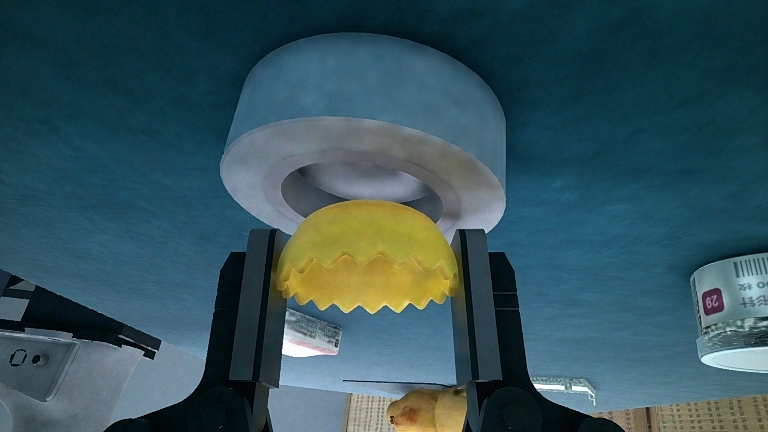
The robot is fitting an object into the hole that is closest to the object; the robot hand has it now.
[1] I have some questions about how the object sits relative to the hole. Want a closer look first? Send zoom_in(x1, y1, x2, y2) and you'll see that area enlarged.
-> zoom_in(220, 10, 580, 370)
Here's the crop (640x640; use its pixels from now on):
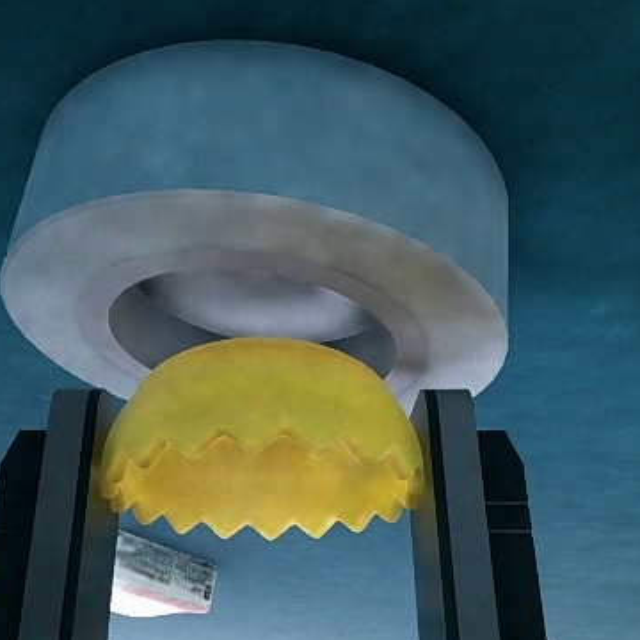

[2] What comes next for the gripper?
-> Tilt the object's back end 6.5° to the left, pivoting on its leading end. Move the object 2.5 mm to the left and 2.8 mm further from the camera. Then push it straight in.

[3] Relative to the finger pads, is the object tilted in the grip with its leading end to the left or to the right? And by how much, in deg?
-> 0.1° left

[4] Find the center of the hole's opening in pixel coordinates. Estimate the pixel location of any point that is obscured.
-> (252, 346)

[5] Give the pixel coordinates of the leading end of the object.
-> (264, 374)

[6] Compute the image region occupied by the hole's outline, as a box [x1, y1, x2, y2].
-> [108, 268, 397, 403]

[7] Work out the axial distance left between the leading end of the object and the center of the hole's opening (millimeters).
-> 5.9

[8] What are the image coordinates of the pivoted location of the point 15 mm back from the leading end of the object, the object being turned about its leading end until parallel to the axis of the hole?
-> (252, 465)
